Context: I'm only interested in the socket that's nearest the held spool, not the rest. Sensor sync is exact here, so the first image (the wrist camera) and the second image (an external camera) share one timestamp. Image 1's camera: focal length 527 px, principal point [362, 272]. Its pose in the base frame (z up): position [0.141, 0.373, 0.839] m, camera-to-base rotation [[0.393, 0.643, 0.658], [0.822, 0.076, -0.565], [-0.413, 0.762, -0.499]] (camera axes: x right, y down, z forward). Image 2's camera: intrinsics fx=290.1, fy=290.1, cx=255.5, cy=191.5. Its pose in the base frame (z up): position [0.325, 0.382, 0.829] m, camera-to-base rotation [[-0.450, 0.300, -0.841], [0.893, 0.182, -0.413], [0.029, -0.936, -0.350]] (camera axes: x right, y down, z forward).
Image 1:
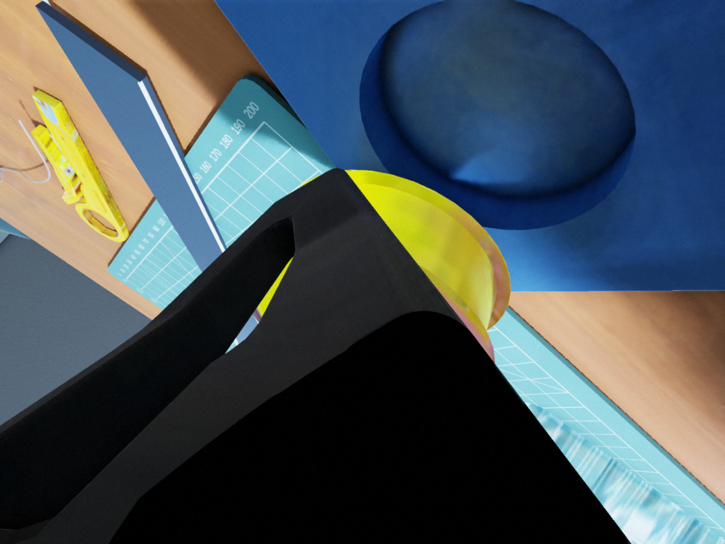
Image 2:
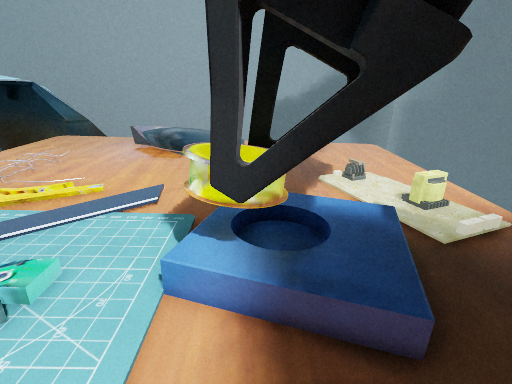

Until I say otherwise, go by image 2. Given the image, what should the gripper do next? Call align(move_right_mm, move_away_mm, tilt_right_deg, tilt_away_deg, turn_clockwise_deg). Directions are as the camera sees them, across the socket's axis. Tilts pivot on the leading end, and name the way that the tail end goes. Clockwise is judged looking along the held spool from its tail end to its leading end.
align(22.0, 6.4, -5, -2, 0)
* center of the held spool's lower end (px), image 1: [390, 267]
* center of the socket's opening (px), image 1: [483, 134]
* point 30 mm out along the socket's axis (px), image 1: [426, 255]
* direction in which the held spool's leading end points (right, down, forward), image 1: [0.38, -0.72, 0.57]
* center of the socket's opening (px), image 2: [280, 224]
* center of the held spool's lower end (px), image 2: [236, 188]
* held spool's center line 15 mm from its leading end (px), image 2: [239, 156]
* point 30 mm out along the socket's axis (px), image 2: [284, 167]
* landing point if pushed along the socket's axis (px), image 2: [236, 228]
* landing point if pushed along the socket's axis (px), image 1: [426, 195]
